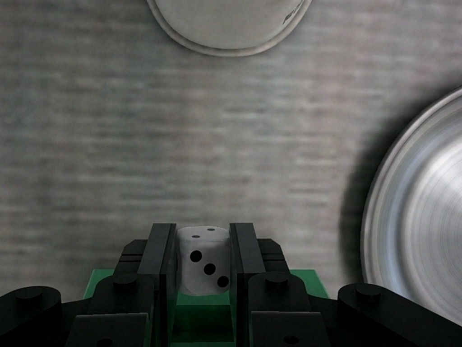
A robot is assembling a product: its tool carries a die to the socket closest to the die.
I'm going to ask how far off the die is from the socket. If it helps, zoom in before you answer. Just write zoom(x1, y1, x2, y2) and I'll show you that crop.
zoom(130, 167, 310, 347)
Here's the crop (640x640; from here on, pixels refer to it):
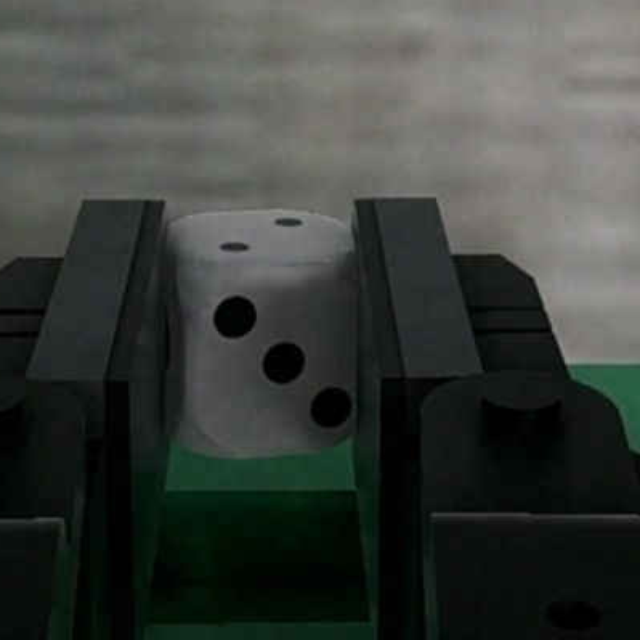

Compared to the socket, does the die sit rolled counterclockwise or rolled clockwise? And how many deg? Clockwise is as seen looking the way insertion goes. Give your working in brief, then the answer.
Across its leading end, its midline runs from [161, 430] to [350, 415]
Matched to the socket, that would run from [159, 422] to [353, 422]
So it's rolled about 12° counterclockwise
Answer: 12 deg counterclockwise

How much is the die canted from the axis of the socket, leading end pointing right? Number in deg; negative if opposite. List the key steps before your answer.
Leading end at [257, 422]
10 mm back along its center line: [260, 305]
If it were straight, that would be at [260, 309]
The difference has a component of 0.3 px left
At about 12.36 px/mm, that's 0.3 / 12.36 = 0.0 mm
Its back end leans asin(0.0 / 10) = 0° that way
Answer: 0

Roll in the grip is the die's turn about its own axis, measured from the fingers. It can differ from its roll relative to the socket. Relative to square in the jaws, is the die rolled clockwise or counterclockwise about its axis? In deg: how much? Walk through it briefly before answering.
Across its leading end, its midline runs from [161, 430] to [350, 415]
Square in the fingers, that would run from [159, 421] to [354, 424]
So it's rolled about 14° counterclockwise
Answer: 14 deg counterclockwise

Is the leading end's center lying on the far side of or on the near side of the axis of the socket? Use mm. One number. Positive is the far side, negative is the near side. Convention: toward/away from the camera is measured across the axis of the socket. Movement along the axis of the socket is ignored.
-0.6

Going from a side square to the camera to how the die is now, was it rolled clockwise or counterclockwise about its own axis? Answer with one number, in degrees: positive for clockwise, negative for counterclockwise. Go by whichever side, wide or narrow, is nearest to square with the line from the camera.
-14

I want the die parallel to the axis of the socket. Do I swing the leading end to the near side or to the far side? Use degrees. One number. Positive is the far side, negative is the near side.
4
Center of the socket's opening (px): [257, 552]
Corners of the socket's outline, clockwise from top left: [132, 490], [374, 489], [398, 621], [124, 624]
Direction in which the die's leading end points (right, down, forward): [-0.04, 0.98, 0.18]
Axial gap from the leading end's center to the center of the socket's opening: 12.2 mm
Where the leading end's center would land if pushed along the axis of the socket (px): [253, 555]
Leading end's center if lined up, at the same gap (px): [261, 419]
